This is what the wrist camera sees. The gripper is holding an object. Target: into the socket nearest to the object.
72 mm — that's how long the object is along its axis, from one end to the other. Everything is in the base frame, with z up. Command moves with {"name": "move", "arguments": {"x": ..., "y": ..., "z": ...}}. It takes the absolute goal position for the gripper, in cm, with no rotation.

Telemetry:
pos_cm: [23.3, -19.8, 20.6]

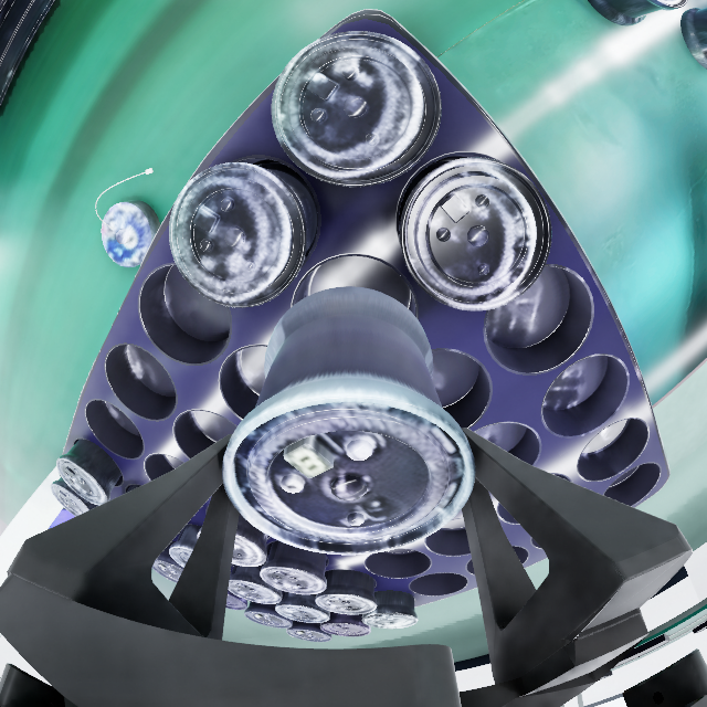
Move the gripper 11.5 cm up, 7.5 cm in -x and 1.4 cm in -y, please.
{"name": "move", "arguments": {"x": 15.8, "y": -21.2, "z": 32.1}}
